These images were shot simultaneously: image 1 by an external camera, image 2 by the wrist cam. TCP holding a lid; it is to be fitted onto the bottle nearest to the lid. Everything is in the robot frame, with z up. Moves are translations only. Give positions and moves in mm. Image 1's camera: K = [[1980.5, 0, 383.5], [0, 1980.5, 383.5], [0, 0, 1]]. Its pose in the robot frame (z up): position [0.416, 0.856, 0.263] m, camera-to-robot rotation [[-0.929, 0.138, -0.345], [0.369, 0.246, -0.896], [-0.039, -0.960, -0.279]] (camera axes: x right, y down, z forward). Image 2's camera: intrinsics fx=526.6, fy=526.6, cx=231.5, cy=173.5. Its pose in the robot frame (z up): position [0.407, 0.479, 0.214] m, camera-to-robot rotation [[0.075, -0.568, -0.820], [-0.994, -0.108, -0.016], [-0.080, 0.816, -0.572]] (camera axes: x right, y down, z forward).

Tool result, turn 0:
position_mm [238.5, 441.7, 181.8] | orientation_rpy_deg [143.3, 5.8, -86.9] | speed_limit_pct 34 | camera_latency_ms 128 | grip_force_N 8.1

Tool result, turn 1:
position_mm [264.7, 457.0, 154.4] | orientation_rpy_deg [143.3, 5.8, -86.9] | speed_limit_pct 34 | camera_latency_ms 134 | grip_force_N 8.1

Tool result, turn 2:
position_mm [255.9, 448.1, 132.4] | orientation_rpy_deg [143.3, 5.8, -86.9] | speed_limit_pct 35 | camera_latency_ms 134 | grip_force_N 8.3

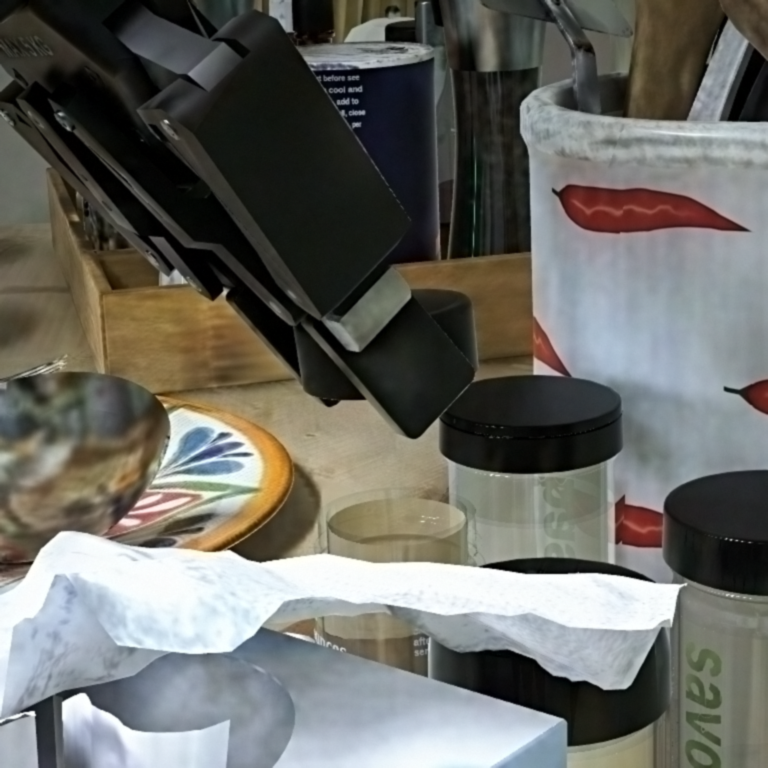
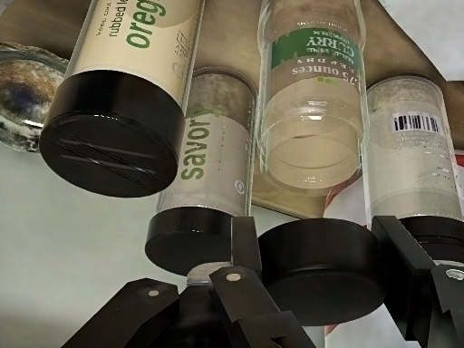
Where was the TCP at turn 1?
[264.7, 457.0, 154.4]
